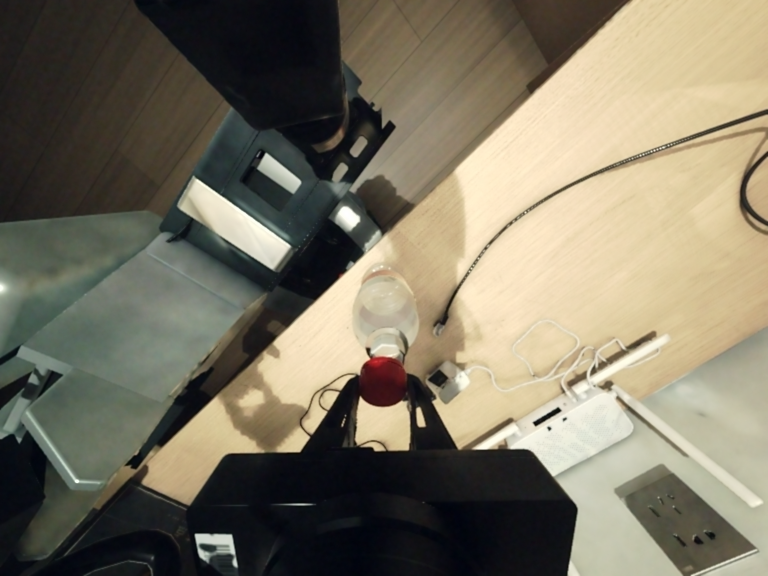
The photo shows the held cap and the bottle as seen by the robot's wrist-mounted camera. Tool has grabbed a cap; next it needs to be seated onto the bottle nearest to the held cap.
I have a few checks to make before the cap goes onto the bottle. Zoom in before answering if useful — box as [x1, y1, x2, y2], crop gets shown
[330, 310, 430, 410]
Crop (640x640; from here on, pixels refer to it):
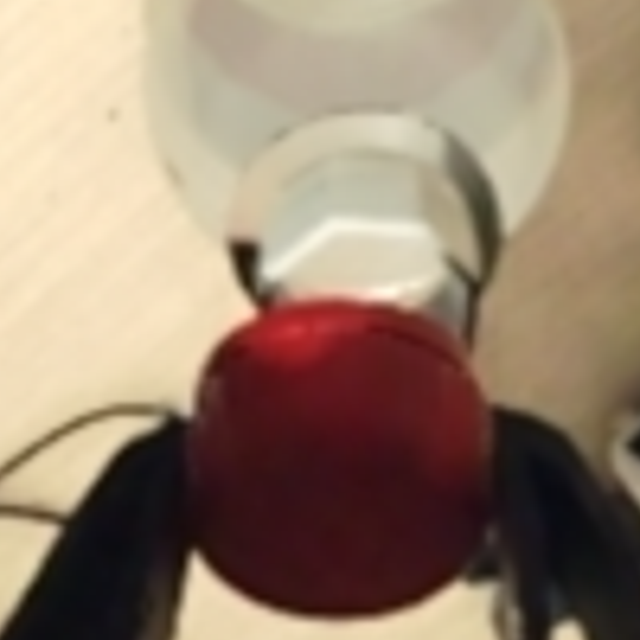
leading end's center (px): [338, 397]
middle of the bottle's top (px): [369, 318]
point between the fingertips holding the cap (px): [341, 461]
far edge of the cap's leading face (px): [343, 489]
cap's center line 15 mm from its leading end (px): [338, 525]
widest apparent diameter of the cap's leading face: 290 px
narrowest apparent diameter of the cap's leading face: 192 px
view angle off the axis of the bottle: 35°
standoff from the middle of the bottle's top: 7.3 mm
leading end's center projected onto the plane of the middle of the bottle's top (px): [337, 354]
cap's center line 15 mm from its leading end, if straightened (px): [340, 499]

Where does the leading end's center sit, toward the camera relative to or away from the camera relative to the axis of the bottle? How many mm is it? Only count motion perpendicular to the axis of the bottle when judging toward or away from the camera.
away, 4.6 mm

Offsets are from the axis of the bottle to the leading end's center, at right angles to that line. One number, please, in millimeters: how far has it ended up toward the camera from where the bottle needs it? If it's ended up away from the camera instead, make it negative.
-4.6 mm

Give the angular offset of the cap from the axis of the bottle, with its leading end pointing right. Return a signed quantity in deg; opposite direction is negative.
1

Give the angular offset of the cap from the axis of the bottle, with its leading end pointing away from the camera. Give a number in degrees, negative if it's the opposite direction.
-13

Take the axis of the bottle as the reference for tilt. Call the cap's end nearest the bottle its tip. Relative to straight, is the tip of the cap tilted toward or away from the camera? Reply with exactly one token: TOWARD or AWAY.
TOWARD
